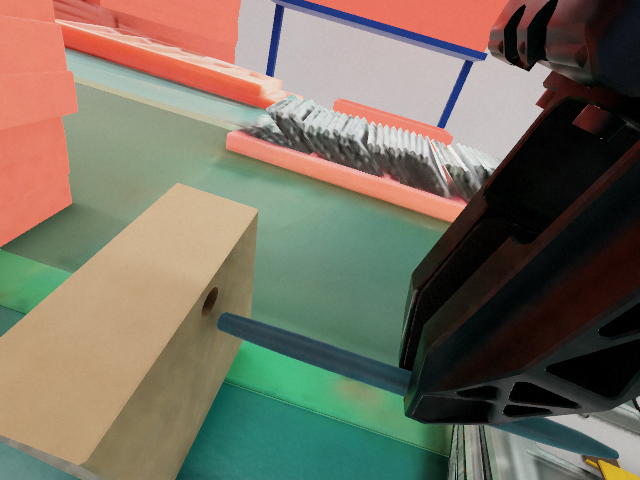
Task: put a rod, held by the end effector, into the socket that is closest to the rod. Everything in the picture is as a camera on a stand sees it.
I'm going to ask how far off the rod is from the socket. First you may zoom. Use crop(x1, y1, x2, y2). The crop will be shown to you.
crop(170, 240, 310, 380)
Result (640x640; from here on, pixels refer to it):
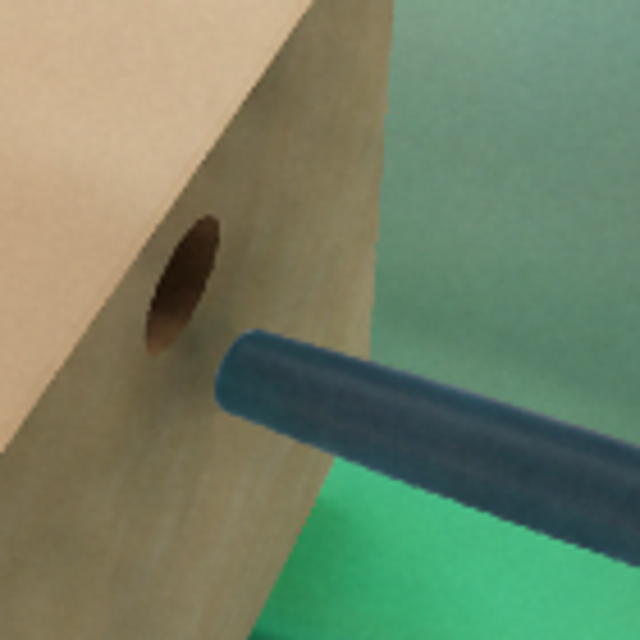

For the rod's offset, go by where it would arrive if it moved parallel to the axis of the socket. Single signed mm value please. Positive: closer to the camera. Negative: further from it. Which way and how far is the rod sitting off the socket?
-5.4

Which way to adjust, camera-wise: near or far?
Near.

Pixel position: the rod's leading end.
[225, 364]

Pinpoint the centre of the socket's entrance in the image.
[183, 284]

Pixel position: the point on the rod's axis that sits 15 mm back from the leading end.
[459, 444]

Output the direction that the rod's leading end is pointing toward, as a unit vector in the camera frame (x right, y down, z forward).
[-0.95, -0.32, 0.02]

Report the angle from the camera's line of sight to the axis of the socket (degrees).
72

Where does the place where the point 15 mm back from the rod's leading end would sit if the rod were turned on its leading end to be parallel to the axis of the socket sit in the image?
[457, 446]

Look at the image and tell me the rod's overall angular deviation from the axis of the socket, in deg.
2
